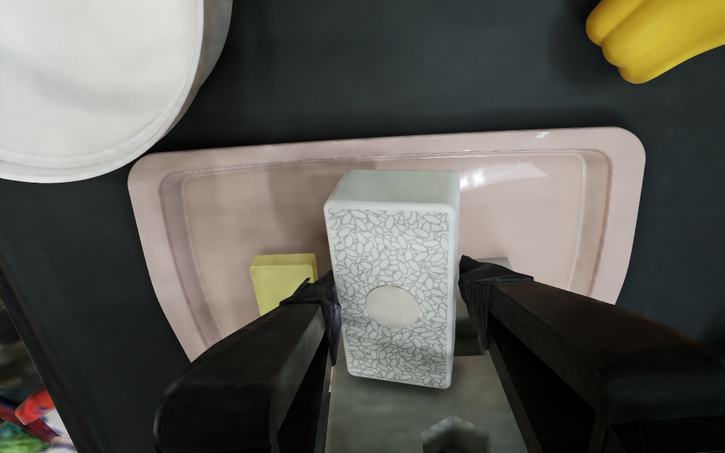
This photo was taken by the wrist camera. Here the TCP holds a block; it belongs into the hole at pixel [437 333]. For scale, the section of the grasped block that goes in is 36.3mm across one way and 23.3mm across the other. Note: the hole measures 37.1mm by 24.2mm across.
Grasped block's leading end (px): (403, 358)
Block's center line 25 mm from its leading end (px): (399, 307)
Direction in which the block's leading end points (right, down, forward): [0.09, 0.85, 0.51]

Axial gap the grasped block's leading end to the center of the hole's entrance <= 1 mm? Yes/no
No
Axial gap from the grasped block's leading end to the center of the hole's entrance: 3 mm
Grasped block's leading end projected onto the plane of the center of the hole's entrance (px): (403, 364)

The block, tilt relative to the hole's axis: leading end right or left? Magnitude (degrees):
0°

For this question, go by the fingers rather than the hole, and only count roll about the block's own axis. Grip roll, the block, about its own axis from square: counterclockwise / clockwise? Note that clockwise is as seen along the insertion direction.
Clockwise

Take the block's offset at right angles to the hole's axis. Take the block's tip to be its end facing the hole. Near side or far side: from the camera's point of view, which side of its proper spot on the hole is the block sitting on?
Near side

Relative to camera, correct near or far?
Far

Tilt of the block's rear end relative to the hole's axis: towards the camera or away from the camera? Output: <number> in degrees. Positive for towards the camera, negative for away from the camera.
0

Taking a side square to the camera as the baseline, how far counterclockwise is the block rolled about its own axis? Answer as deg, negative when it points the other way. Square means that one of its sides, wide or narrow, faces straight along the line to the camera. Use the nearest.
-12

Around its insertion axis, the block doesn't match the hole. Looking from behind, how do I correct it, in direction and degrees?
Counter-clockwise by 13°

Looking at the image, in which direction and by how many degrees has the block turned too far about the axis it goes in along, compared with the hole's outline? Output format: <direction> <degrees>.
clockwise 13
